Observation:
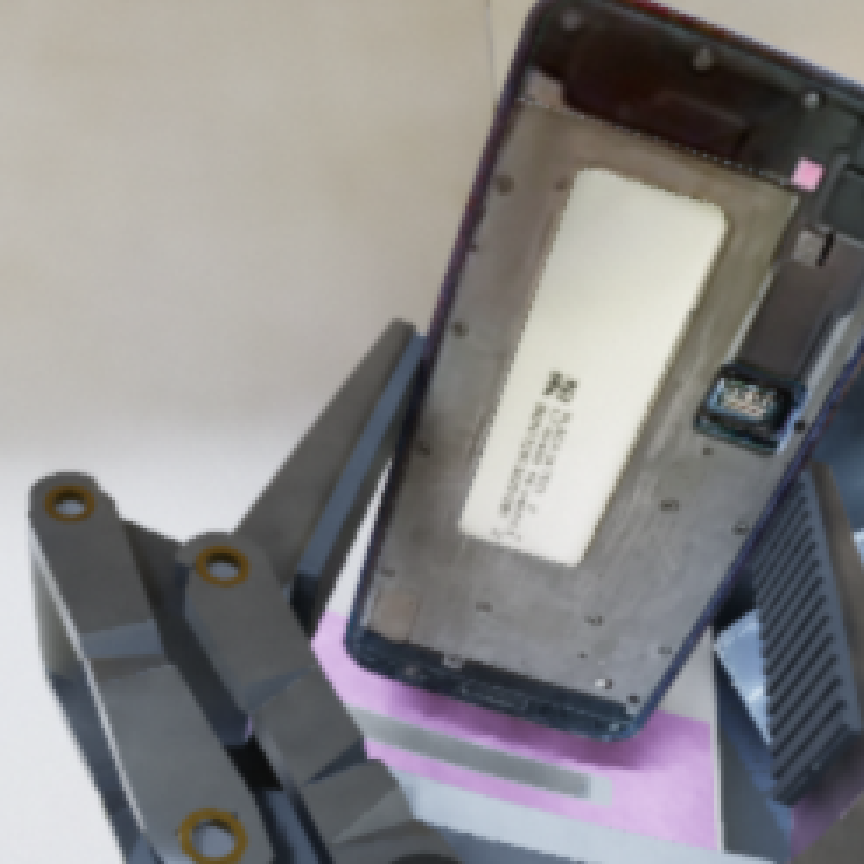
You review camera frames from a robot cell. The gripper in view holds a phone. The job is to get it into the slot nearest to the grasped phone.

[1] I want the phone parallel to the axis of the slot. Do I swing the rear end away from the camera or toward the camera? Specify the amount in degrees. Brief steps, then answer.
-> If it were straight, the phone would be seen about 41° from end-on
It's seen about 41° from end-on
Its rear end leans 41 - 41 = 0°
Answer: 0 deg

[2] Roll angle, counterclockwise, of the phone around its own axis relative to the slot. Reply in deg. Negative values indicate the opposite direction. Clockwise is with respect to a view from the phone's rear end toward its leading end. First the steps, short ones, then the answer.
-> Across its leading end, its midline runs from (357, 657) to (613, 735)
Matched to the slot, that would run from (356, 659) to (613, 733)
So it's rolled about 1° clockwise
Answer: -1

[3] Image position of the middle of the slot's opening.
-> (457, 751)

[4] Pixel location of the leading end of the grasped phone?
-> (486, 699)

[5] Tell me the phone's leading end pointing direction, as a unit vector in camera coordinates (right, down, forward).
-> [-0.31, 0.83, 0.47]

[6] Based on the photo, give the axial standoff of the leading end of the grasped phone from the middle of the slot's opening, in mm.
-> 25.4 mm

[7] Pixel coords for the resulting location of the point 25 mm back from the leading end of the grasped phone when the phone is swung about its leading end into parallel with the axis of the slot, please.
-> (519, 629)

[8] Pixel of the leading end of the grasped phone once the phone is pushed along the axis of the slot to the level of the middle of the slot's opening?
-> (458, 758)
